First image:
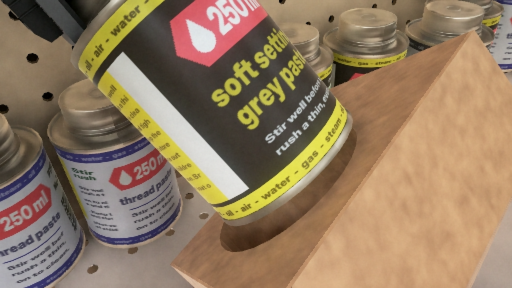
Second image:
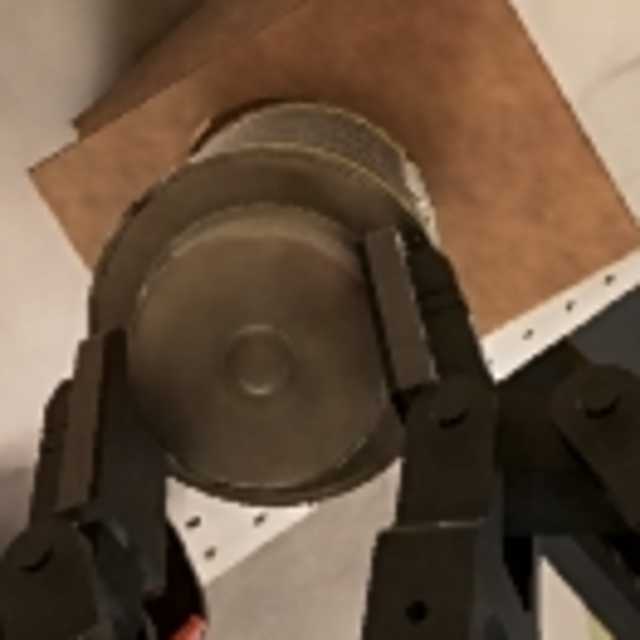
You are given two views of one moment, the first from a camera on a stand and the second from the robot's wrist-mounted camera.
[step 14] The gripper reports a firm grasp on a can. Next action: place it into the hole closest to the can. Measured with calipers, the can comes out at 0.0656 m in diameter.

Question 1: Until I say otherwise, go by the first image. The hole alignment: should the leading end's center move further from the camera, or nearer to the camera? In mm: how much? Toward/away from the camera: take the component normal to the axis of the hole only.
0.9 mm nearer
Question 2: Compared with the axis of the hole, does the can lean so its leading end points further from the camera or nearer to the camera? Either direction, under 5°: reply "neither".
neither
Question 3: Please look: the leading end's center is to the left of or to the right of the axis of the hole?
right
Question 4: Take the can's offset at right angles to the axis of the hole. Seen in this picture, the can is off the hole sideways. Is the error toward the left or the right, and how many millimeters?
Toward the right, 5.1 mm
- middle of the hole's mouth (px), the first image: x=284, y=183
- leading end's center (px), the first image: x=284, y=164
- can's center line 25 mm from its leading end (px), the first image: x=244, y=118
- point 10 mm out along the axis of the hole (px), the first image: x=268, y=165
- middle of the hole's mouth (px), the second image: x=287, y=234
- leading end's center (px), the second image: x=304, y=233
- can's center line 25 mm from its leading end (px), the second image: x=296, y=257
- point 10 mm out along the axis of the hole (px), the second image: x=282, y=243
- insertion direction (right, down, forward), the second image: [0.04, -0.13, 0.99]
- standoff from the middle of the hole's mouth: 5.3 mm
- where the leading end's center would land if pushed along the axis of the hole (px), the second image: x=306, y=228
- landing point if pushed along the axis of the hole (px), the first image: x=293, y=174
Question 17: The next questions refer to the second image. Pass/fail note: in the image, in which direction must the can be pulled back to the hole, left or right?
Left
